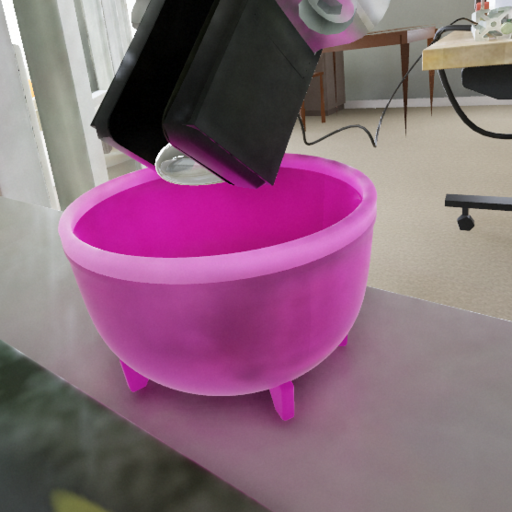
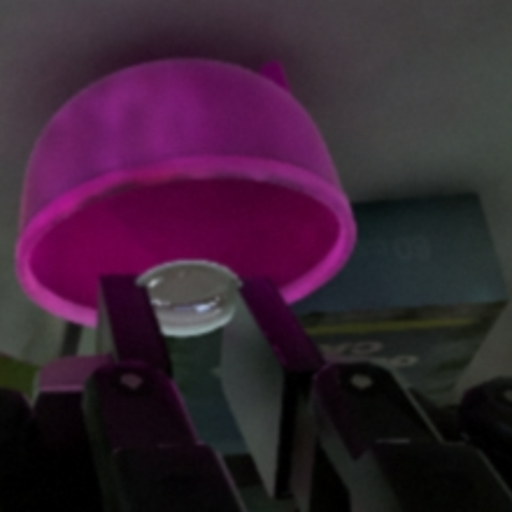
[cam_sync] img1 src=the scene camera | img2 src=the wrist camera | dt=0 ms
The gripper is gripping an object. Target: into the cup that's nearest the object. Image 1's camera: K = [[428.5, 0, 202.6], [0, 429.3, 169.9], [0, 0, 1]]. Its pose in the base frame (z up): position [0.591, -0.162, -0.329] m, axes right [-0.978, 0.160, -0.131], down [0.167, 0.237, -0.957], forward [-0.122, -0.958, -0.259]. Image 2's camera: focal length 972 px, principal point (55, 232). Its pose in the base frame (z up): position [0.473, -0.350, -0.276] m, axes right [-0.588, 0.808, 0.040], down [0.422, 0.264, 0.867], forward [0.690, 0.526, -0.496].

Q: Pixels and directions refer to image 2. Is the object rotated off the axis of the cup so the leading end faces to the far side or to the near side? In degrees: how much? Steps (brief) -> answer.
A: If it were straight, the object would be seen about 64° from end-on
It's seen about 61° from end-on
Its rear end leans 64 - 61 = 3° to the near side, so its leading end points to the far side
Answer: 3° to the far side
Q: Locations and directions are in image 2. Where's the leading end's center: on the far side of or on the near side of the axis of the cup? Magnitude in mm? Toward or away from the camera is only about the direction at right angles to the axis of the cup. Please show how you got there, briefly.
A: Image 2: leading end at (183, 282), cup at (184, 263)
Image 1: leading end at (208, 175), cup at (213, 191)
Let g be the gap along the axis, d the offset away from image 2's camera, and s the offset to the right in image 2
s ≈ -0.5 mm
In image 2 it looks 3.2 mm out along the axis: 0.89 g + 0.46 d = 3.2
In image 1 it looks 3.1 mm out along the axis: 0.95 g - 0.25 d - 0.18 s = 3.1
Solving: g = 3.3 mm, d = 0.5 mm
Answer: 0.5 mm to the far side
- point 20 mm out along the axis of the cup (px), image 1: (200, 87)
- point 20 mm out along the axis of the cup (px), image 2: (196, 371)
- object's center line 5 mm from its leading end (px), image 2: (186, 307)
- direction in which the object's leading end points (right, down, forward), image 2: [-0.03, -0.84, 0.54]
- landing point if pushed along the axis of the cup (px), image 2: (181, 265)
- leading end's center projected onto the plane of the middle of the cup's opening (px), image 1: (210, 191)
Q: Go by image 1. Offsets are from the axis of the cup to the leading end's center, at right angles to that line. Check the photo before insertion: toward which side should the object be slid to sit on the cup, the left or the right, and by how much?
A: The right, 0.7 mm
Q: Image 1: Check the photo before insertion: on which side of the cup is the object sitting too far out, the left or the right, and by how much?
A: The left, 0.7 mm
